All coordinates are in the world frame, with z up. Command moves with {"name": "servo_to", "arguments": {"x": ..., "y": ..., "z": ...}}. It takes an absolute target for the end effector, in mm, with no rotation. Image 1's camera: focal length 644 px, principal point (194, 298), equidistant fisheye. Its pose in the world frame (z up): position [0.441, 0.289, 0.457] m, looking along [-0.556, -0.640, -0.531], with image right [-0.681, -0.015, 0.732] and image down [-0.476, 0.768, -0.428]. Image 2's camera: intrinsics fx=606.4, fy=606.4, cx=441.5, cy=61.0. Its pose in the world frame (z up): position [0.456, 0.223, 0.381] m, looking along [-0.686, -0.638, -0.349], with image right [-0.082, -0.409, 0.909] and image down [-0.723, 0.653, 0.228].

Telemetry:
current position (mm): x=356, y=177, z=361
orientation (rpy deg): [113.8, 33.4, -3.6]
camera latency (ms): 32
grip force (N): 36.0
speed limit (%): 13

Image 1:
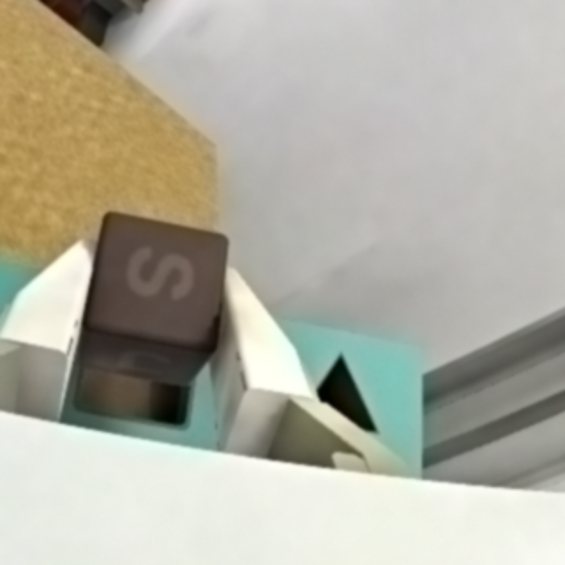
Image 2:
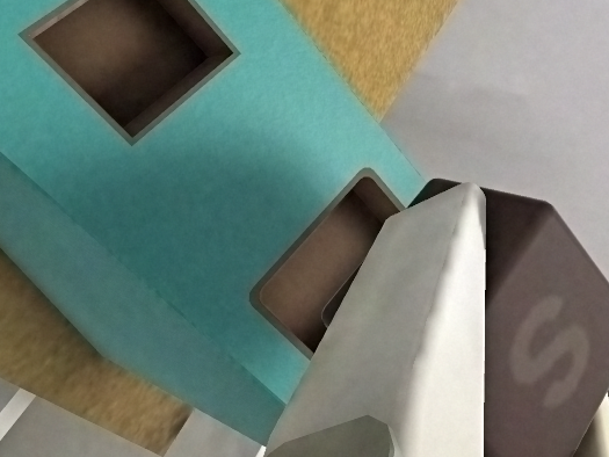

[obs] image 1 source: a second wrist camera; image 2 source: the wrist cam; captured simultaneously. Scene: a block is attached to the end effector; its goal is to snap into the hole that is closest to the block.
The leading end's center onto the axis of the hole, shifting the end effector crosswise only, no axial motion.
{"name": "servo_to", "arguments": {"x": 353, "y": 180, "z": 362}}
